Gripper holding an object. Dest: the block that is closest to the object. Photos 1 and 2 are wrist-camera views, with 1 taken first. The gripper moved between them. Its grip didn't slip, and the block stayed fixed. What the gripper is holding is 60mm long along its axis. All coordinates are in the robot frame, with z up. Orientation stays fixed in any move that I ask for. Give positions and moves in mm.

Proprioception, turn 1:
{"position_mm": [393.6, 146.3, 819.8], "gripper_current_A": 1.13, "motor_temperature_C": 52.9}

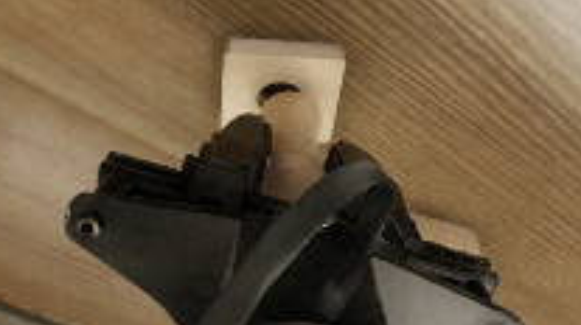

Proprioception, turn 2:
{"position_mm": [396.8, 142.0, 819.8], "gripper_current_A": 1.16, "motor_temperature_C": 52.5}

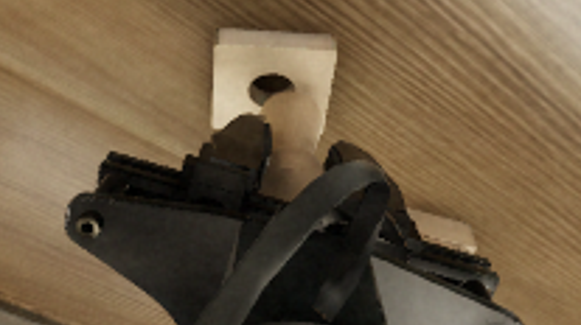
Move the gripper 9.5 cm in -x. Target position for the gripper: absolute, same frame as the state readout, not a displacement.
[301.8, 142.0, 819.8]
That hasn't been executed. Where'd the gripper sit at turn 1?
[393.6, 146.3, 819.8]
